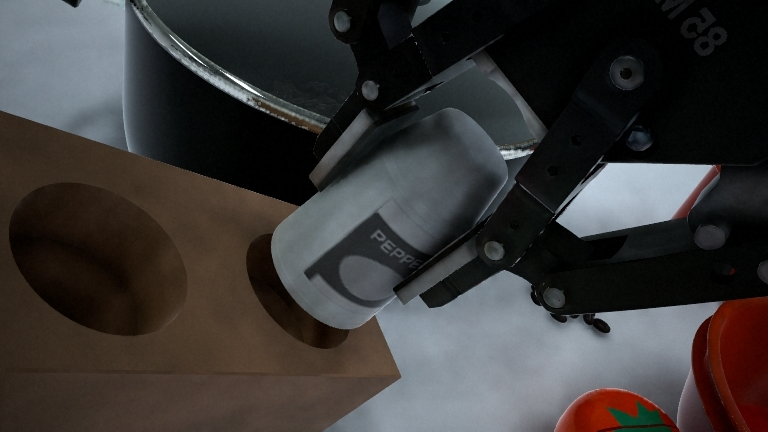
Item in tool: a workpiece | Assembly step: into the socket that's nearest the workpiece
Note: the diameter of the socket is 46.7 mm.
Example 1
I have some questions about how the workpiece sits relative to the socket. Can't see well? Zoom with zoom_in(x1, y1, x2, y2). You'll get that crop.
zoom_in(230, 50, 600, 420)
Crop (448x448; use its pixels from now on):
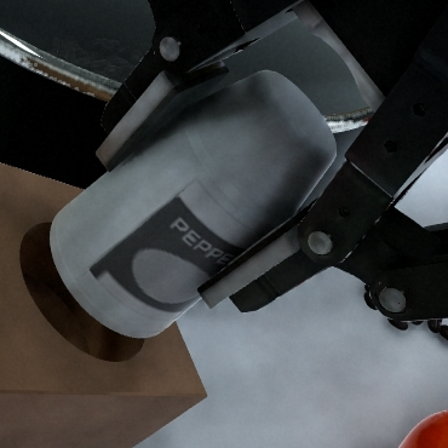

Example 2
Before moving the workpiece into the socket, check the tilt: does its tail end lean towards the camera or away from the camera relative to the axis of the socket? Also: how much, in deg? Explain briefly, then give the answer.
Leading end at [113, 268]
50 mm back along its center line: [240, 163]
If it were straight, that would be at [244, 160]
The difference has a component of 4.9 px towards the camera
At about 1.16 px/mm, that's 4.9 / 1.16 = 4.2 mm
Its tail end leans asin(4.2 / 50) = 5° that way, so its leading end points away from the camera
Answer: Towards, 5°

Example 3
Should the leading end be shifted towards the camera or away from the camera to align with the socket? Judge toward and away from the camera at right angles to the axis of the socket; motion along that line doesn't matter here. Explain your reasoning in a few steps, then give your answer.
Leading end at [113, 268], socket at [86, 288]
Gap along the axis ≈ 9.6 mm
Pushed straight in, it lands at [91, 287]
Its miss has a component of 4.9 px away from the camera
Scale that way ≈ 1.91 px/mm
Offset = 4.9 / 1.91 = 2.6 mm
Answer: Towards
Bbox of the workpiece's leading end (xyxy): [49, 204, 172, 338]
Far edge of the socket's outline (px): [117, 263]
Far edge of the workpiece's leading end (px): [145, 242]
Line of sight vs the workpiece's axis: 55°
